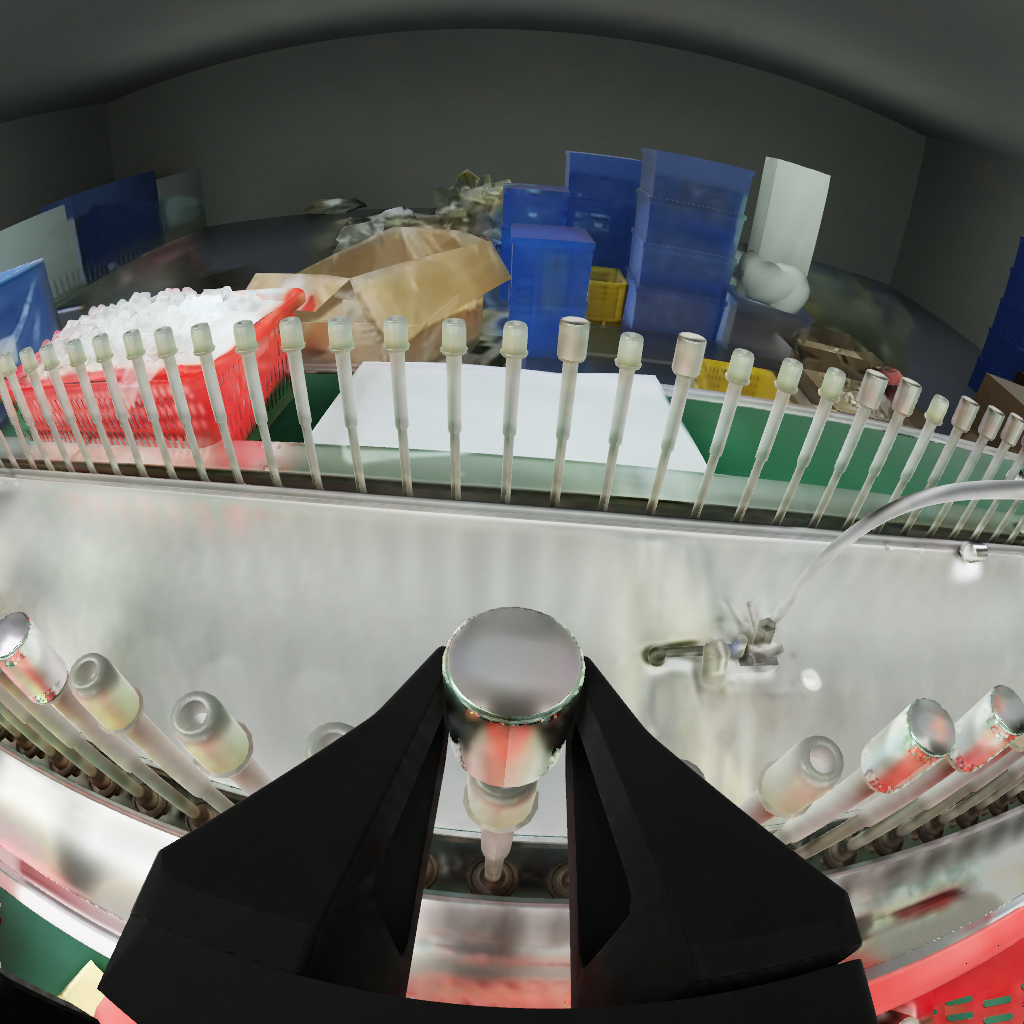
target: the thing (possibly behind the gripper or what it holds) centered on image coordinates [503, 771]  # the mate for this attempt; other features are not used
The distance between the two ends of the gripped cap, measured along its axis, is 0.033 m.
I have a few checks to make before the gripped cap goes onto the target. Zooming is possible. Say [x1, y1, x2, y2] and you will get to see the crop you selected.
[380, 630, 610, 860]
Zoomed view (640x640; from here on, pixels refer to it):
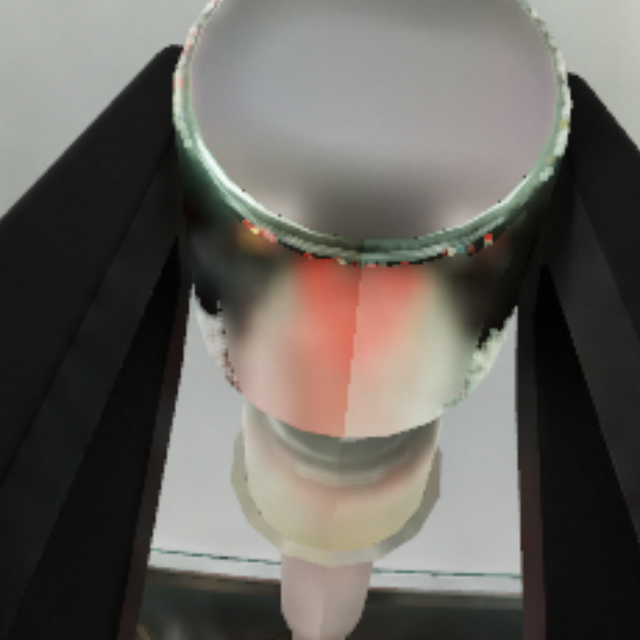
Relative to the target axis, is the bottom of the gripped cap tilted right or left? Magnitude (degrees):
0 degrees
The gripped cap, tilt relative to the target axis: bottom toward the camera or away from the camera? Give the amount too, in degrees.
Toward, 2 degrees
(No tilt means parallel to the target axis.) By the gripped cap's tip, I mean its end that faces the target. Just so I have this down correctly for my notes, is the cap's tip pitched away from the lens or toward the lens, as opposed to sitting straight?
Toward
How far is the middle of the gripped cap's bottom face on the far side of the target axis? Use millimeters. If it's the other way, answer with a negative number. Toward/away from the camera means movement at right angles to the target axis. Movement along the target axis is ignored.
-2
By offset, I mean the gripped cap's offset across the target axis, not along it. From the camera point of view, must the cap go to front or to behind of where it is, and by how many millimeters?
To behind, 2 mm
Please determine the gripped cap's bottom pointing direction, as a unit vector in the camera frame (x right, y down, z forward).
[-0.05, 0.76, 0.64]
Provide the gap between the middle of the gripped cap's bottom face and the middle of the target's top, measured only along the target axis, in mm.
31 mm
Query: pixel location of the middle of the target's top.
(344, 394)
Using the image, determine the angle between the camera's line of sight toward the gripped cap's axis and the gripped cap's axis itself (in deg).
25 degrees
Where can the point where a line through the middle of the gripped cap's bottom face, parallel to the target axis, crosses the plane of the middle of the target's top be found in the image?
(339, 413)
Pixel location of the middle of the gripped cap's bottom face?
(353, 293)
